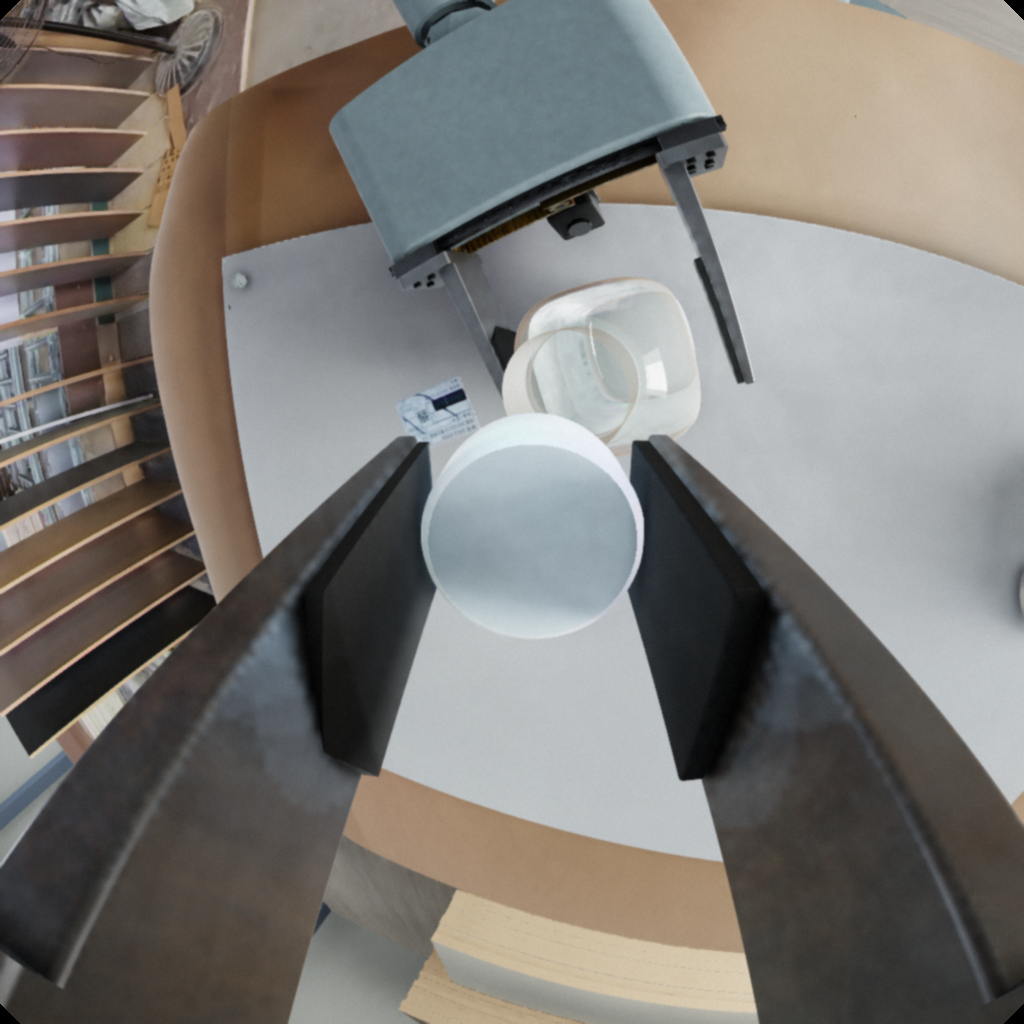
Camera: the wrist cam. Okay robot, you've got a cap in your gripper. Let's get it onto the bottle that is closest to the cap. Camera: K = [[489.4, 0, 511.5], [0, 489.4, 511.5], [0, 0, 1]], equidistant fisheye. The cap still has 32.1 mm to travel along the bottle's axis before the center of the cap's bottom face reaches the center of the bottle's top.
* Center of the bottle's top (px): (563, 394)
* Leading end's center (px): (533, 505)
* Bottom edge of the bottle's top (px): (561, 457)
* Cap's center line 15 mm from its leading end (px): (532, 535)
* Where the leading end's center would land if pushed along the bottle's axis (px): (572, 459)

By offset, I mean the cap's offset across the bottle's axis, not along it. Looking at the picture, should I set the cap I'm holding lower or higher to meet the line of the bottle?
higher

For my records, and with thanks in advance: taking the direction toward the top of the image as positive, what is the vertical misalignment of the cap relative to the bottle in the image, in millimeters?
-16.6 mm

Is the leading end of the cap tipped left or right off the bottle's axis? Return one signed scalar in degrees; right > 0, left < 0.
-18

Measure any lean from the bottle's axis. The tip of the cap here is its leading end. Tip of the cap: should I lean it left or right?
Right.

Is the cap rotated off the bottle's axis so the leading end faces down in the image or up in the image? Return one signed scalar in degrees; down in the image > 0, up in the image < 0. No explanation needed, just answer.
4

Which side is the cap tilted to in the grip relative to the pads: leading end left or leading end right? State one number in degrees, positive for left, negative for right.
0
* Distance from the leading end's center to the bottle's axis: 16.8 mm
